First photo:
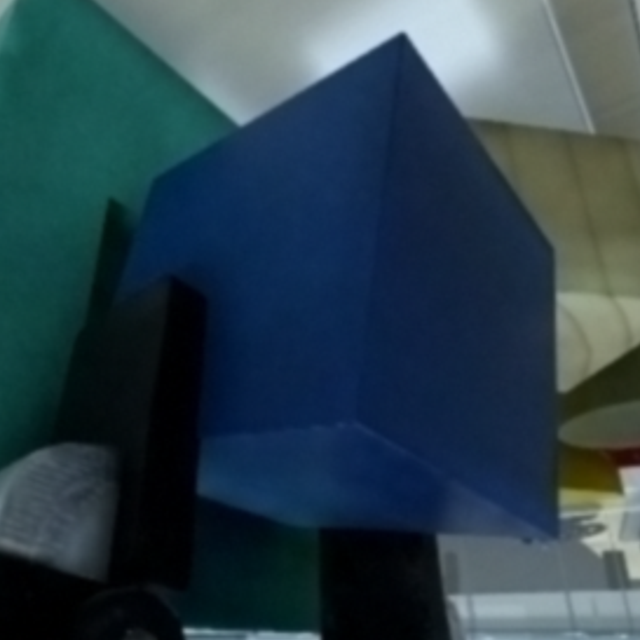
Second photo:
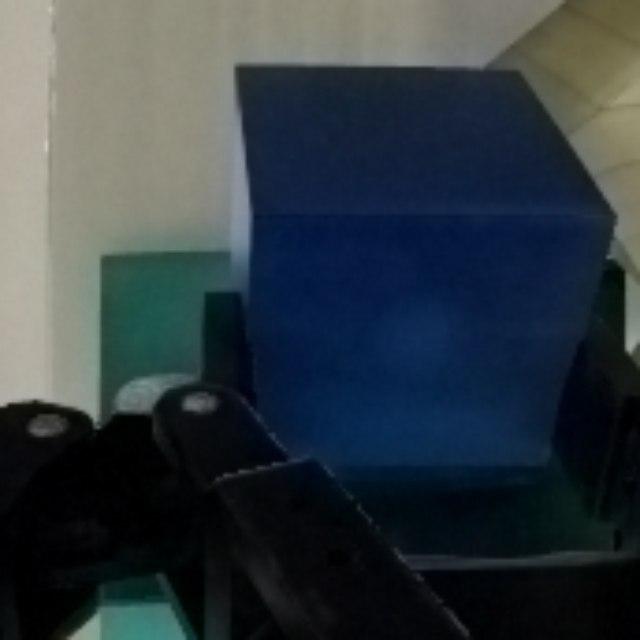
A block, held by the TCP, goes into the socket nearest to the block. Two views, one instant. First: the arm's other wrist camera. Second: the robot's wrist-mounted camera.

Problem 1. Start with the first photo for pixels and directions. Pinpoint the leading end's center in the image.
(226, 362)

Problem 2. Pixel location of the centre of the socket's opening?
(204, 368)

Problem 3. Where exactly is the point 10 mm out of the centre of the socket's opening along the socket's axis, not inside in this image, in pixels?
(240, 354)

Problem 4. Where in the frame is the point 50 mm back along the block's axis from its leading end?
(474, 309)

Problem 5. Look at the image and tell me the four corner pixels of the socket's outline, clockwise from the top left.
(109, 196), (291, 308), (289, 523), (57, 469)

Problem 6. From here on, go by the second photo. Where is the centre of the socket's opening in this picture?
(372, 408)

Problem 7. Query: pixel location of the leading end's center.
(375, 381)

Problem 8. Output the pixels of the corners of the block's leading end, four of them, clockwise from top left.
(230, 300), (479, 298), (544, 474), (241, 485)

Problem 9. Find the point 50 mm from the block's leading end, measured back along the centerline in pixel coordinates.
(407, 140)

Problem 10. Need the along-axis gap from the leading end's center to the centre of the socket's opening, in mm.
6.3 mm

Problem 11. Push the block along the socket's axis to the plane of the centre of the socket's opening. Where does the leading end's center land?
(372, 409)

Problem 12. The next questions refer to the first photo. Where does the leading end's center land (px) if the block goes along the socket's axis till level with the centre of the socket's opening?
(204, 370)

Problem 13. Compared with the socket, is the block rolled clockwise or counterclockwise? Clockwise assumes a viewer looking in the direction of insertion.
clockwise

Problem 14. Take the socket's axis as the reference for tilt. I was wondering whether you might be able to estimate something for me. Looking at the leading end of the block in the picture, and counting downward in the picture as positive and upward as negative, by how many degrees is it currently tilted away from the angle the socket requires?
-6°

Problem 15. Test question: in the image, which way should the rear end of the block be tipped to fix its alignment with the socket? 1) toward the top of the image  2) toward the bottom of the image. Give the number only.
1

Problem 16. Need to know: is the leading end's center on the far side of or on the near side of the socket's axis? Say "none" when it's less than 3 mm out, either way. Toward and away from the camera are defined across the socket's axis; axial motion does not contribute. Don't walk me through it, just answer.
none

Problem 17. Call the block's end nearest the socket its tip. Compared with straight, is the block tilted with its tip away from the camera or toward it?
It's tilted with its tip away from the camera.

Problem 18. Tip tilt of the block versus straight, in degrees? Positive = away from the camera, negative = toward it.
+5°

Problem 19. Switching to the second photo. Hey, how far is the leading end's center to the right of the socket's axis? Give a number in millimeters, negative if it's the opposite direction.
0.2
